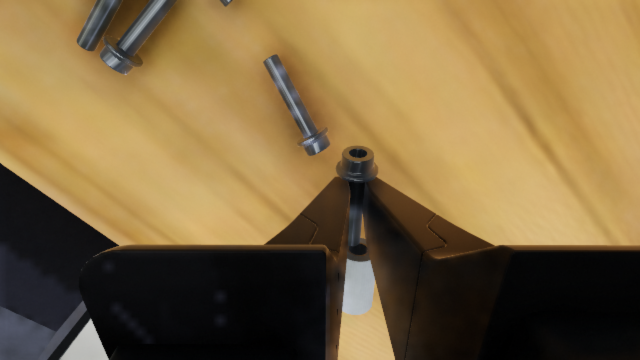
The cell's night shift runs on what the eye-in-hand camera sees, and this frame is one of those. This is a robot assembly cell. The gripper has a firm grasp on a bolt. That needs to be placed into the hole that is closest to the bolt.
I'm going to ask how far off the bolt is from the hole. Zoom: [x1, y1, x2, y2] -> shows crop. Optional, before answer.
[300, 170, 420, 290]
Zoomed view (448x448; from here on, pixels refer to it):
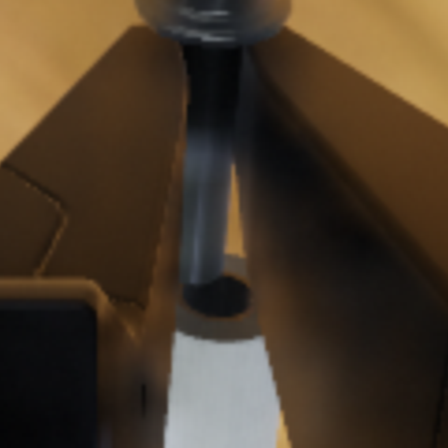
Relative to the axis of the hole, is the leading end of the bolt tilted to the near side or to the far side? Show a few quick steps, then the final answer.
If it were straight, the bolt would be seen about 54° from end-on
It's seen about 45° from end-on
Its back end leans 54 - 45 = 9° to the near side, so its leading end points to the far side
Answer: Far side
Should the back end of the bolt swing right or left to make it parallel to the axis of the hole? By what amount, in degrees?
0°
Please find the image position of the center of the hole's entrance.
(217, 294)
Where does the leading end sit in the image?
(194, 265)
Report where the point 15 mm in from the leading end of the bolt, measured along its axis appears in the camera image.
(202, 144)
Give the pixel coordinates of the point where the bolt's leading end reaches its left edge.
(163, 262)
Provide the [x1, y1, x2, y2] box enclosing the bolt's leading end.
[163, 243, 224, 288]
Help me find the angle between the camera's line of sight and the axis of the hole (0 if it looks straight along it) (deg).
53
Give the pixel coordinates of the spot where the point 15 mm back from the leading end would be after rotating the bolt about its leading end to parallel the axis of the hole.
(204, 128)
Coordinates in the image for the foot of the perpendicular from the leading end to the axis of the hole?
(219, 268)
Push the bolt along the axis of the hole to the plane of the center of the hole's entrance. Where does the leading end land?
(192, 291)
